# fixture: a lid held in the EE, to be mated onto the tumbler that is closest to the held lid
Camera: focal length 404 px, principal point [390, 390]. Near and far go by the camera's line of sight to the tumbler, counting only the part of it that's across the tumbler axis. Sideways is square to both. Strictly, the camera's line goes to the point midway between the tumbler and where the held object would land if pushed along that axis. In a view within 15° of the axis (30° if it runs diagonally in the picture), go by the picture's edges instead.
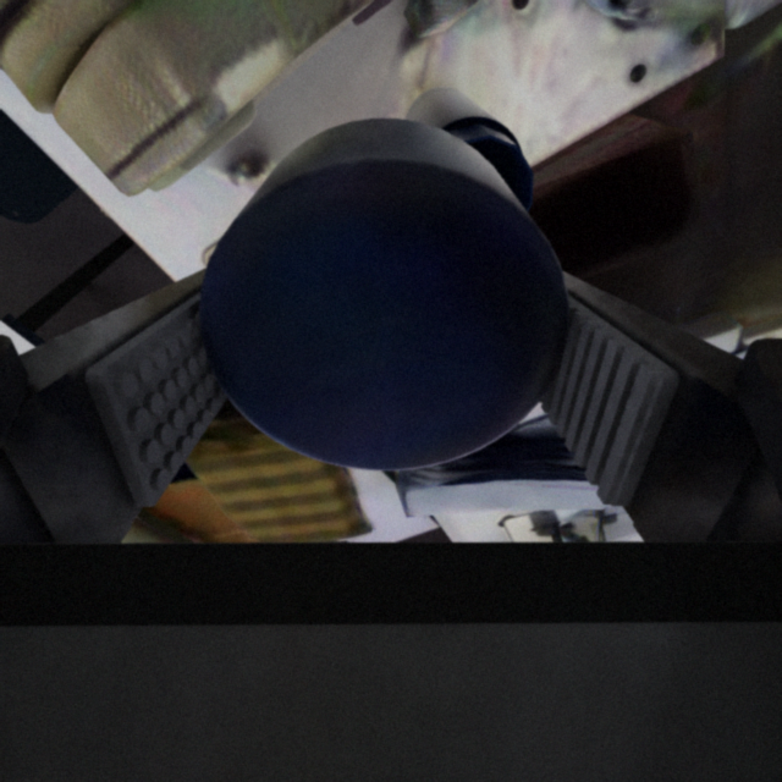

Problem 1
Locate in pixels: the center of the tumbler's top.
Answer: [477, 200]
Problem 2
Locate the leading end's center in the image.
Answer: [385, 279]
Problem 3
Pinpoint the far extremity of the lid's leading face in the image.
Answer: [432, 374]
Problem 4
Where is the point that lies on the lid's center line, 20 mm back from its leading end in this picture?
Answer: [385, 324]
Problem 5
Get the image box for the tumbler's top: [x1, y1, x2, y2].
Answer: [421, 135, 533, 254]
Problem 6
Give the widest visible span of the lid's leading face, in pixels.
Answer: 279
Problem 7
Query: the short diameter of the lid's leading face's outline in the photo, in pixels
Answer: 263
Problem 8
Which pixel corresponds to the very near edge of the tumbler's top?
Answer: [460, 141]
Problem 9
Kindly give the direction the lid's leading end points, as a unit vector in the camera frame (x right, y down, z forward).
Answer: [-0.01, -0.67, 0.74]
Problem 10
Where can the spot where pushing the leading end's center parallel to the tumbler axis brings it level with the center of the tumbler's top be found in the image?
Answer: [383, 152]
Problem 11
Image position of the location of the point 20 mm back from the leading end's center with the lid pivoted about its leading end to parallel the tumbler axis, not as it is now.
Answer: [386, 324]
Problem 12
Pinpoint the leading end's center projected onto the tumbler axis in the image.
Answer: [562, 351]
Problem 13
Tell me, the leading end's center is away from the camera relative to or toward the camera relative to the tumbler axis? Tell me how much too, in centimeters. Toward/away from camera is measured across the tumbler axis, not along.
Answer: 4.07 cm toward
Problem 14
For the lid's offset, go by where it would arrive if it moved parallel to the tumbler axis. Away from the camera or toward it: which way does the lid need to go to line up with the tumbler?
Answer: away
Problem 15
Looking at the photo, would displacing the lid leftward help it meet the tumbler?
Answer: No
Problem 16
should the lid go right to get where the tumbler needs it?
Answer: yes
